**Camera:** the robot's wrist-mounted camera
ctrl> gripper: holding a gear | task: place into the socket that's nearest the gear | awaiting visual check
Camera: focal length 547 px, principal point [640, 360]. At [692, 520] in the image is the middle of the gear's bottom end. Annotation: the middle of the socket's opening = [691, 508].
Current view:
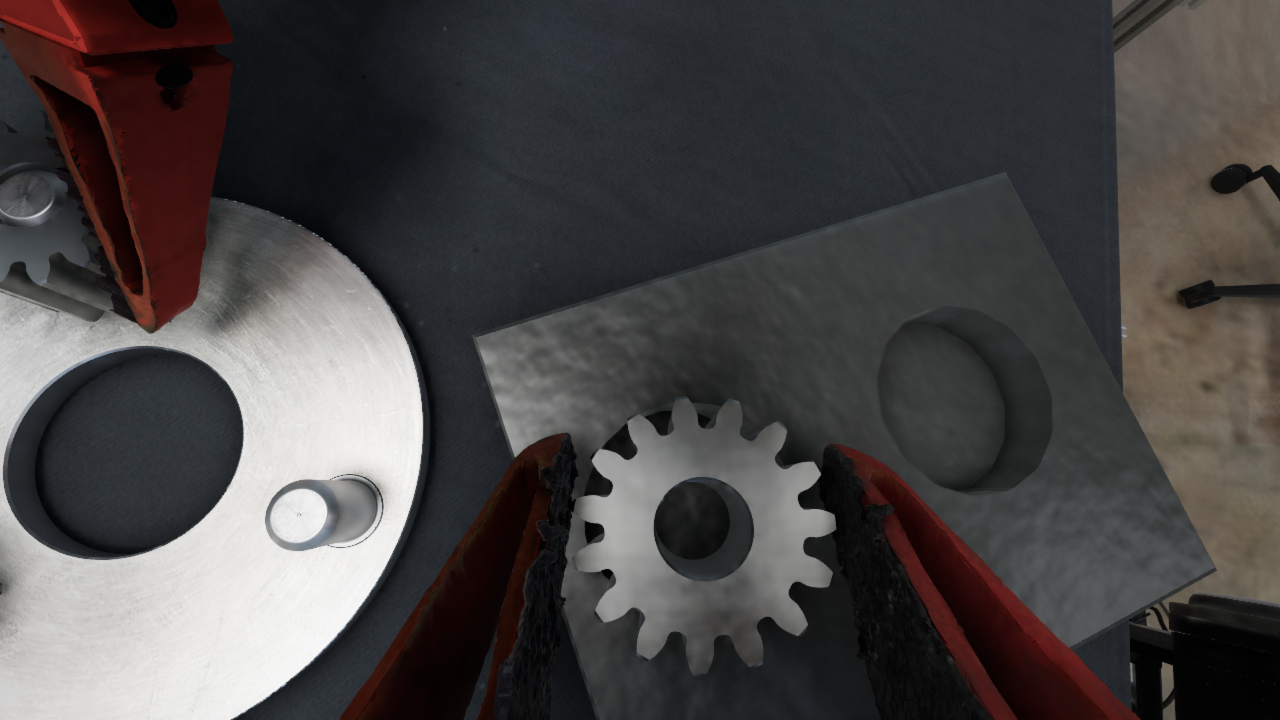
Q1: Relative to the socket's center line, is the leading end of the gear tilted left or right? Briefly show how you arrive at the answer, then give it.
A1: Leading end at [692, 520]
20 mm back along its center line: [700, 526]
If it were straight, that would be at [719, 526]
The difference has a component of 18.6 px left
At about 5.84 px/mm, that's 18.6 / 5.84 = 3.2 mm
Its back end leans asin(3.2 / 20) = 9° that way, so its leading end points right
=> right
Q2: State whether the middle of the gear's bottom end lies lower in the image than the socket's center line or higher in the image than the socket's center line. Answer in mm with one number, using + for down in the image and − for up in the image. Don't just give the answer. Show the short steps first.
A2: Leading end at [692, 520], socket at [691, 508]
Gap along the axis ≈ 7.4 mm
Pushed straight in, it lands at [684, 518]
Its miss has a component of 9.6 px down in the image
Scale that way ≈ 4.81 px/mm
Offset = 9.6 / 4.81 = 2.0 mm
=> 2.0
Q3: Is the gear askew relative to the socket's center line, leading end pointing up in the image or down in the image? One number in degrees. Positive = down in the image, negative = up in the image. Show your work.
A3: Leading end at [692, 520]
20 mm back along its center line: [700, 526]
If it were straight, that would be at [719, 526]
The difference has a component of 0.6 px up in the image
At about 6.27 px/mm, that's 0.6 / 6.27 = 0.1 mm
Its back end leans asin(0.1 / 20) = 0° that way
=> 0
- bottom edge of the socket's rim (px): [694, 626]
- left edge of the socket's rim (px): [582, 509]
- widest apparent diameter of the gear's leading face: 218 px
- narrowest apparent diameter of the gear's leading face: 207 px
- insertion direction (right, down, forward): [-0.14, 0.23, 0.96]
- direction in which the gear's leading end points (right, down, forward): [0.02, 0.23, 0.97]
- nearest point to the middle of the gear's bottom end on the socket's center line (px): [700, 509]
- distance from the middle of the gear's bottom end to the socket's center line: 2.7 mm
